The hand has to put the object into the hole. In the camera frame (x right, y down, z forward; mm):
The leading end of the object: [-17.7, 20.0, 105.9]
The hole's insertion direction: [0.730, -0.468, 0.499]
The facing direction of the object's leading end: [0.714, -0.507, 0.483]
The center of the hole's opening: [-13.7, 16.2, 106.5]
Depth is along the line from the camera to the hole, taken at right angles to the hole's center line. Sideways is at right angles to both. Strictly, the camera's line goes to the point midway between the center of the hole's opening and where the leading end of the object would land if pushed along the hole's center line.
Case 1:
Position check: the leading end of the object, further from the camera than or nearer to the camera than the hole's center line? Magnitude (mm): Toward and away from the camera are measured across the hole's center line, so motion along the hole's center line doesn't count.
further, 2.3 mm
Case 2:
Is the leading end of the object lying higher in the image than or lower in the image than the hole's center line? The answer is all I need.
lower
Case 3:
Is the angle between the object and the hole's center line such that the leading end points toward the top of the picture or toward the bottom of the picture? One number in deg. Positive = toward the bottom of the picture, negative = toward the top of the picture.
-2
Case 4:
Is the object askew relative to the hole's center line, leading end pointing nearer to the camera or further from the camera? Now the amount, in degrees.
nearer, 1°
